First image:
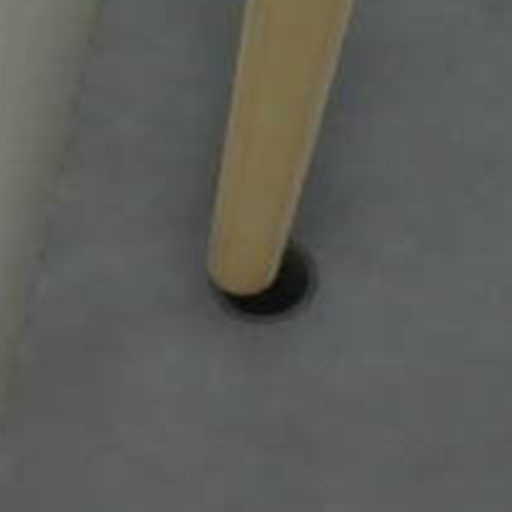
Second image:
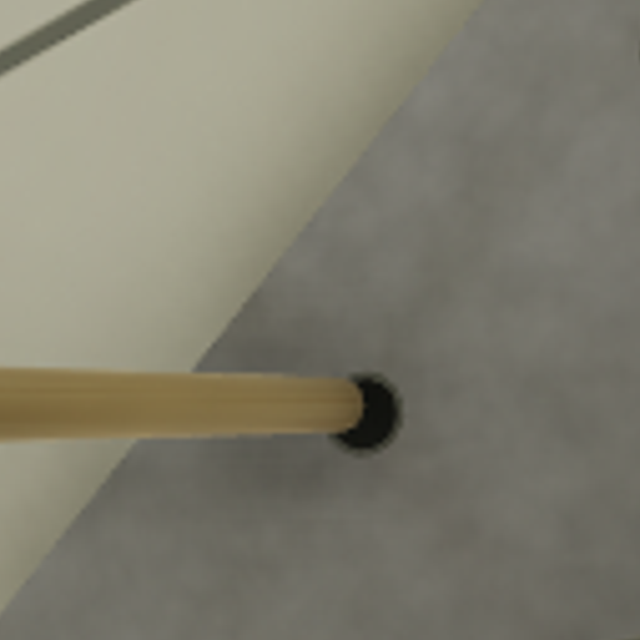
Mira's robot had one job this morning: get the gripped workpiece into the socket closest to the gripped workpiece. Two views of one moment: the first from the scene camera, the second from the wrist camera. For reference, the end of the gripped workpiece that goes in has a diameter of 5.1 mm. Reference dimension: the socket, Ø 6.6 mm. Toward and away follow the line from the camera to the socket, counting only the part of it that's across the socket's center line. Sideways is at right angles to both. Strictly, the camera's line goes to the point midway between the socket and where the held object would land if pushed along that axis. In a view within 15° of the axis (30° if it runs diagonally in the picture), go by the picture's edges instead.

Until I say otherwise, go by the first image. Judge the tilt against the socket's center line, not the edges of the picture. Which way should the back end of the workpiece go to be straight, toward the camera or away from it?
Away from the camera, by 8°.

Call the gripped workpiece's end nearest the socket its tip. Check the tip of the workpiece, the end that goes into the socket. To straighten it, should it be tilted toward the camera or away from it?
Toward the camera

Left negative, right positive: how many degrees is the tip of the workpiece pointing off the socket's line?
-6°

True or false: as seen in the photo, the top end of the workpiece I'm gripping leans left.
False

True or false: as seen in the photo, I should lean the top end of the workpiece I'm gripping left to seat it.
True

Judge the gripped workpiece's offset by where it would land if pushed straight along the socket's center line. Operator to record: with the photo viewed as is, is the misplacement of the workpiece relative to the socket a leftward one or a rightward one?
Leftward
